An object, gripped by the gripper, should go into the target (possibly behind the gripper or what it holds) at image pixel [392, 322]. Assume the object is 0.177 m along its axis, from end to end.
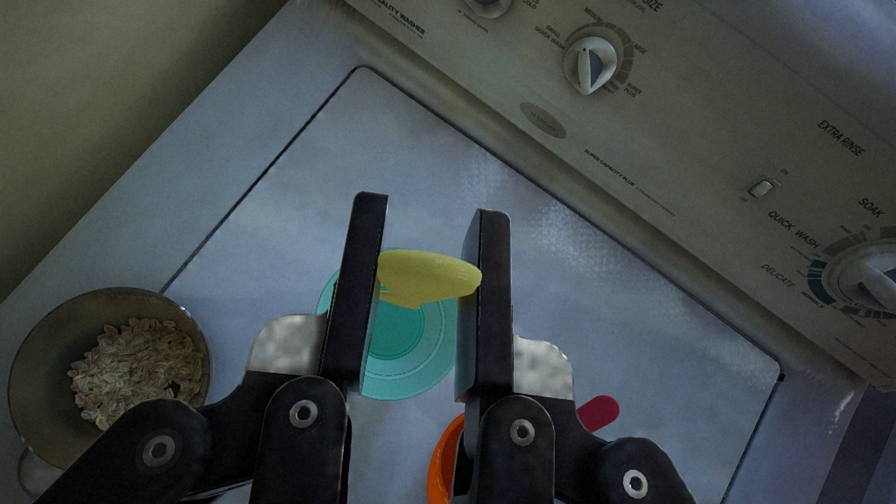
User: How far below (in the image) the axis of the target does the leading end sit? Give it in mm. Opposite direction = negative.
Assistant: -8.1
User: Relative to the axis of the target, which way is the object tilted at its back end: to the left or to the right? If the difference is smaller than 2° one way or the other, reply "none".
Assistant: none
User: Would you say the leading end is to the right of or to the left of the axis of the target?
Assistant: right
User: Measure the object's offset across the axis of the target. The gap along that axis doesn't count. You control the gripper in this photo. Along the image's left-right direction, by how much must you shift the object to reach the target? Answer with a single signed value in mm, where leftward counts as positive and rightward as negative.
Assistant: +8.6 mm
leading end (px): [408, 307]
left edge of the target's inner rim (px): [316, 322]
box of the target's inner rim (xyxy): [317, 250, 464, 398]
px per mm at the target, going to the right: 1.8
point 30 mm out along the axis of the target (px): [394, 321]
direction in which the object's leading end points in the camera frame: [-0.13, 0.16, 0.98]
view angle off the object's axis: 3.3°
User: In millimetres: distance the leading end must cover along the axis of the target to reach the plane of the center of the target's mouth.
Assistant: Hard to tell from nearly end-on: about 0 to 23 mm. A side view would settle it.
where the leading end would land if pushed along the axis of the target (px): [407, 307]
